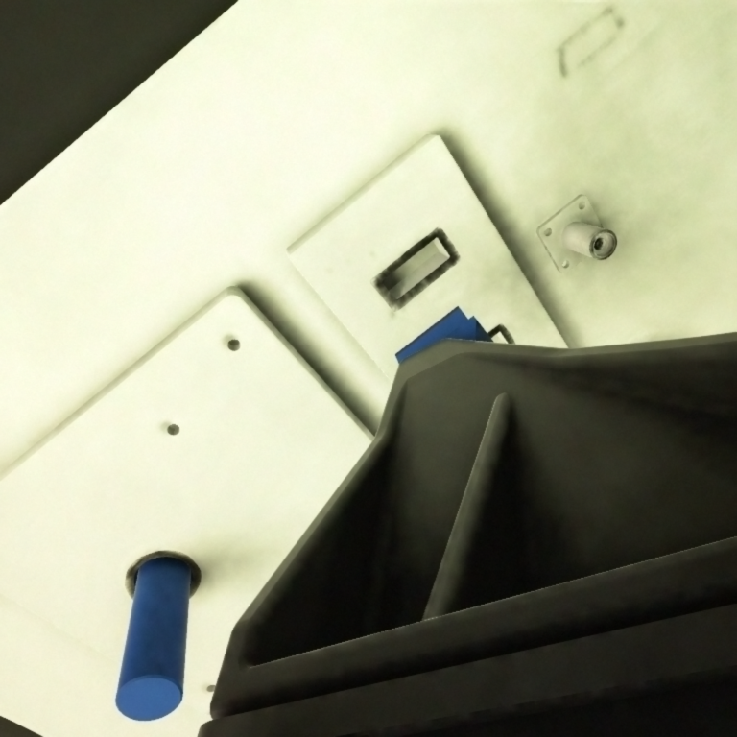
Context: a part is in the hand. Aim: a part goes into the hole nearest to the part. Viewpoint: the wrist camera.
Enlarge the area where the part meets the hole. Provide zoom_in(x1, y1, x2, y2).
zoom_in(290, 180, 520, 410)
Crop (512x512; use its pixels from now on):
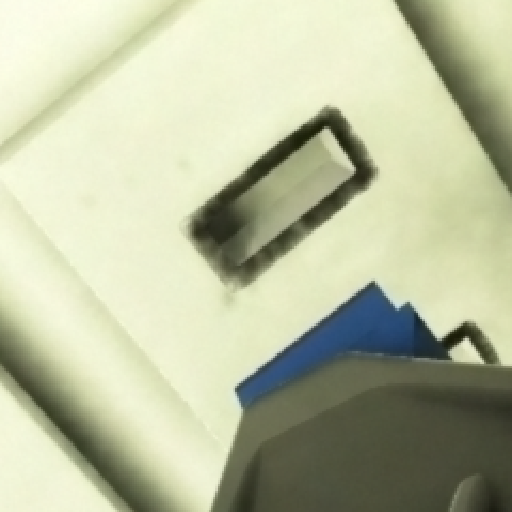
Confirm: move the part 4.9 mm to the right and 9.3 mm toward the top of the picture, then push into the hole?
Not yet. Tilt the part's tail end 5 degrees to the right and 4 degrees toward the top of the picture, pivoting on its leading end. Twist it 3 degrees clockwise, as seen from its tail end. Then make that move, and guide it straight in.
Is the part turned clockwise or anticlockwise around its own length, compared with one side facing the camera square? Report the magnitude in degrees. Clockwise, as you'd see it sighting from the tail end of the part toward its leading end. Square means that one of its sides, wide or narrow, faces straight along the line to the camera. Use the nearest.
anticlockwise, 9 degrees
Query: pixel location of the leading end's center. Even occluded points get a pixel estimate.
[320, 355]
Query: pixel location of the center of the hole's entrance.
[281, 199]
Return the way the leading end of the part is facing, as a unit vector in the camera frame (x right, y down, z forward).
[-0.14, -0.46, 0.88]
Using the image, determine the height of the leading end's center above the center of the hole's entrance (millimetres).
29.7 mm
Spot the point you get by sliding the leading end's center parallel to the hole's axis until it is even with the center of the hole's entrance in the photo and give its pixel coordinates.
[241, 274]
